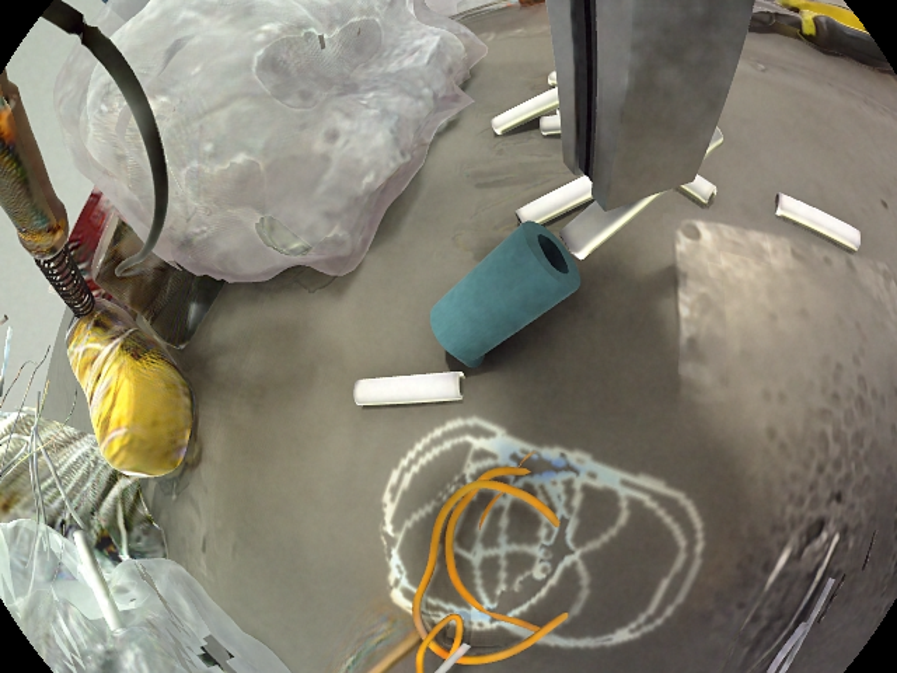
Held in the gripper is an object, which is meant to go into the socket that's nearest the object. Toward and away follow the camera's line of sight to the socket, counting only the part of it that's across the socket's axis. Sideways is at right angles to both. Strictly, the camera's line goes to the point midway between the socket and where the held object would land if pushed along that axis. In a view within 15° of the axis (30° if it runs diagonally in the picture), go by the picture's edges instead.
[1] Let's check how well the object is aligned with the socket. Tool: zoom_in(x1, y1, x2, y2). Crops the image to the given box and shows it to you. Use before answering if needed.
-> zoom_in(510, 160, 660, 310)
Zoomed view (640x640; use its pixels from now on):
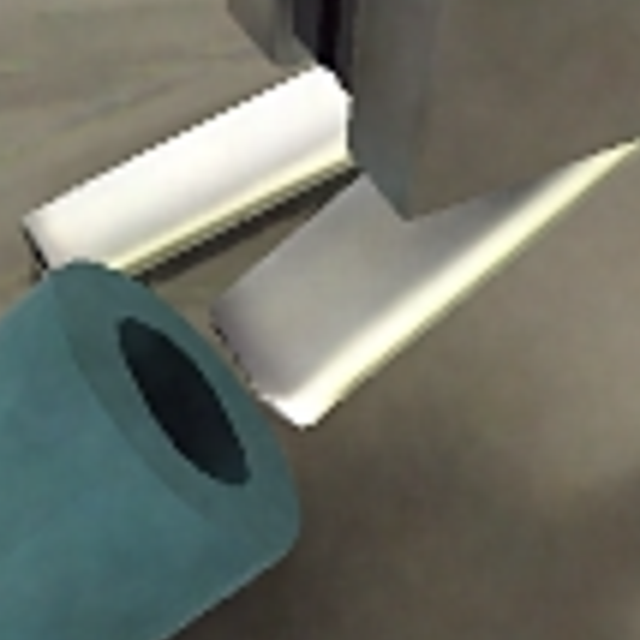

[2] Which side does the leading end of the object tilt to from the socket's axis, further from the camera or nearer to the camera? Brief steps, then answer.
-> If it were straight, the object would be seen about 72° from end-on
It's seen about 80° from end-on
Its tail end leans 80 - 72 = 8° further from the camera, so its leading end points nearer to the camera
=> Nearer

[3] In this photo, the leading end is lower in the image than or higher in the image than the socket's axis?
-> Lower

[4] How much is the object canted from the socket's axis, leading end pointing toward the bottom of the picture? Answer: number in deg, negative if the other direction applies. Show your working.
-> Leading end at [252, 369]
10 mm back along its center line: [403, 244]
If it were straight, that would be at [403, 249]
The difference has a component of 4.0 px toward the top of the picture
At about 21.05 px/mm, that's 4.0 / 21.05 = 0.2 mm
Its tail end leans asin(0.2 / 10) = 1° that way, so its leading end points toward the bottom of the picture
=> 1

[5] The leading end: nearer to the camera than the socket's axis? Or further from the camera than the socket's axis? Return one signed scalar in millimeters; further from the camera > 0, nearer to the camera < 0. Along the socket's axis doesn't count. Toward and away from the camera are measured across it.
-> 1.2

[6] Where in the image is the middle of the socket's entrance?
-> [183, 400]

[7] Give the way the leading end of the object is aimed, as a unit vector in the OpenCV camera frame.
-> [-0.63, 0.53, 0.56]

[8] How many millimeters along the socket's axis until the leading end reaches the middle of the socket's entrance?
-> 3.5 mm

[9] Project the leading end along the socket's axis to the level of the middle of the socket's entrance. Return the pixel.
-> [201, 409]
